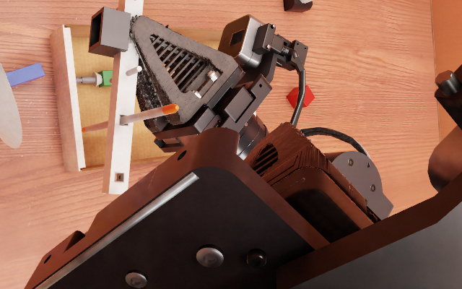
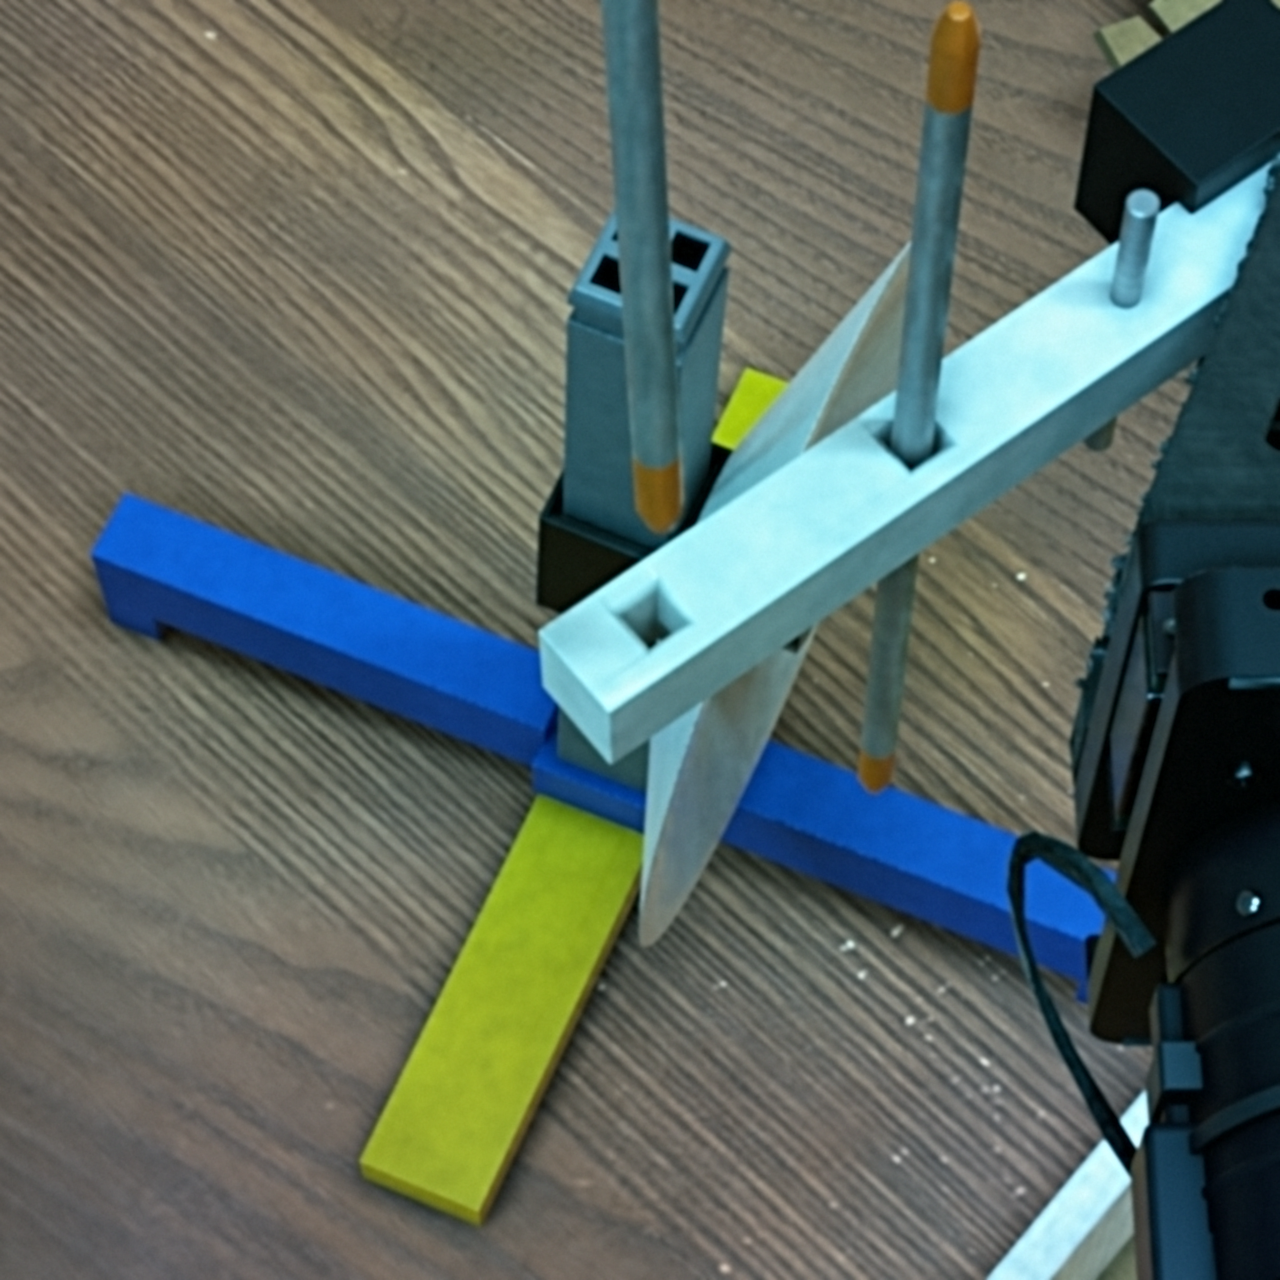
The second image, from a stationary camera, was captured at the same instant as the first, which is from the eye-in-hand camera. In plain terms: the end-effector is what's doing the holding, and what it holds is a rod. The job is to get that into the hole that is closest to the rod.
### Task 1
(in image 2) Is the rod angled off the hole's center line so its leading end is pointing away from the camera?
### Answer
No
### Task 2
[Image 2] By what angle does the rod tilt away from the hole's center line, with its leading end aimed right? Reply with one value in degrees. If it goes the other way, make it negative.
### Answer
2
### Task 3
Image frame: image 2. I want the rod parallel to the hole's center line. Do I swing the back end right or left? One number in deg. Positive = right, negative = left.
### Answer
2
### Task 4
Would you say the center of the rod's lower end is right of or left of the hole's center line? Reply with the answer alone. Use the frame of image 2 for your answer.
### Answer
Right
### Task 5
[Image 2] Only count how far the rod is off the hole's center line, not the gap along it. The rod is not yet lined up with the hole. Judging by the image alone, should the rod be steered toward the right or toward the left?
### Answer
Toward the left
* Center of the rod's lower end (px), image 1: (139,180)
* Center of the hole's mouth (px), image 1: (119,177)
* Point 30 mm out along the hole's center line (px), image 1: (137,178)
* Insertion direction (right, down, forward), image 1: [-0.57, 0.03, 0.82]
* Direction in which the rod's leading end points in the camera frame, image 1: [-0.47, 0.09, 0.88]
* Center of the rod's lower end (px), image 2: (660,525)
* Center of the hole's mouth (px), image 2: (653,616)
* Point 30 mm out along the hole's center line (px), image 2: (653,492)
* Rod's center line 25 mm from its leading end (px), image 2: (652,386)
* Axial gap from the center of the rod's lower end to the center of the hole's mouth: 28.0 mm
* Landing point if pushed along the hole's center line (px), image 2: (660,639)
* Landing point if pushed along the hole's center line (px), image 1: (123,179)
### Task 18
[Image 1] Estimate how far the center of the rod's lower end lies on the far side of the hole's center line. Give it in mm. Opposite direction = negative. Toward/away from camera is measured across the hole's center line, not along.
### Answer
3.0
